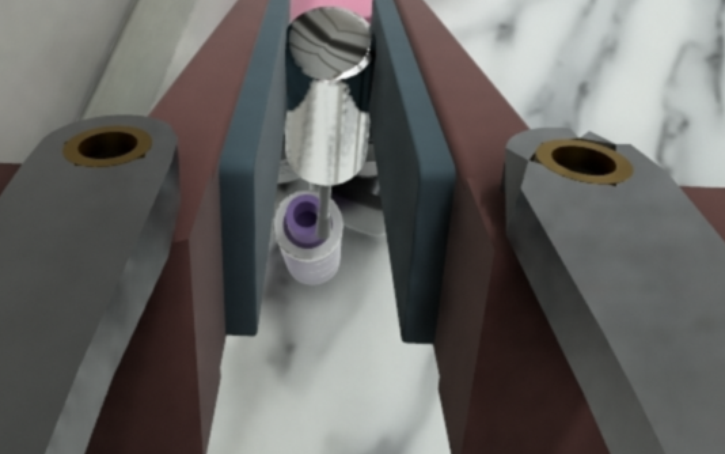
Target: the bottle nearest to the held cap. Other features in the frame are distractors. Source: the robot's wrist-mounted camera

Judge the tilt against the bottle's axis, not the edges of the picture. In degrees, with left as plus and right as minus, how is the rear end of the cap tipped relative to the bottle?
-2°

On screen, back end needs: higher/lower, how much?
Lower, 8°

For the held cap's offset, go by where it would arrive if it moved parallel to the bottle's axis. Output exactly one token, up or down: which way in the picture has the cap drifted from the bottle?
down

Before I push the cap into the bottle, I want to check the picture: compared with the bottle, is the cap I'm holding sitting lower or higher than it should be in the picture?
lower

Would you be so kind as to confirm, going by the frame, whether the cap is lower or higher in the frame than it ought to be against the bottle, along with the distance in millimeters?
Lower, 5.4 mm

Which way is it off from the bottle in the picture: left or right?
Right
